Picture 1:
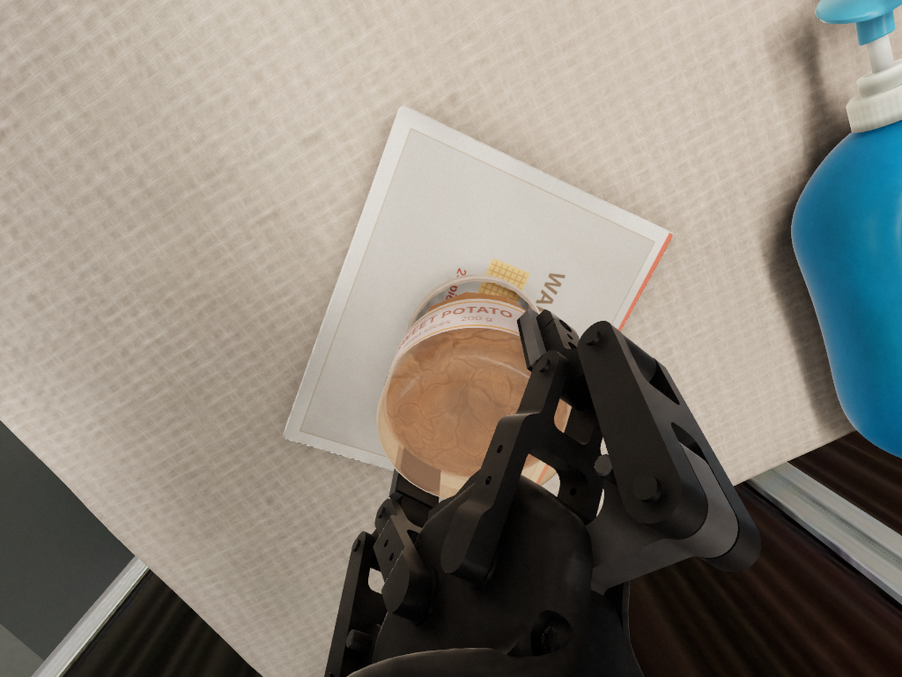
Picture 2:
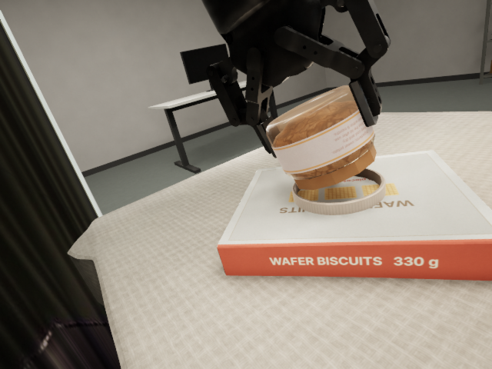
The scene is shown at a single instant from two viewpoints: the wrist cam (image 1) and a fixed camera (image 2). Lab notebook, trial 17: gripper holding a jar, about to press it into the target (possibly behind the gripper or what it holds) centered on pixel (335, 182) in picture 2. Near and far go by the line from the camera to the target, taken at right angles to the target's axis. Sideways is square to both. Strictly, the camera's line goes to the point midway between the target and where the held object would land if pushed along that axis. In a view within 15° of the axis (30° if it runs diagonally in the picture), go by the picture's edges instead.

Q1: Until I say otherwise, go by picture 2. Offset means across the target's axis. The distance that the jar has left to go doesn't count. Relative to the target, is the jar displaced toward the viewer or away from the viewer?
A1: Away from the viewer
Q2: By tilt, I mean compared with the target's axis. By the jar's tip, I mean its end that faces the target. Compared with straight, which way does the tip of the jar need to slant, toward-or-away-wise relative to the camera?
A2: Away from the camera
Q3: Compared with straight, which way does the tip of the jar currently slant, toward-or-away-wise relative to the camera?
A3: Toward the camera
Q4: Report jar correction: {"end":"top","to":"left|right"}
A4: {"end":"top","to":"right"}
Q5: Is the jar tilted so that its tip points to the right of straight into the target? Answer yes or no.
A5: yes
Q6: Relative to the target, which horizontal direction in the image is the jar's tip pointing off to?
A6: Right
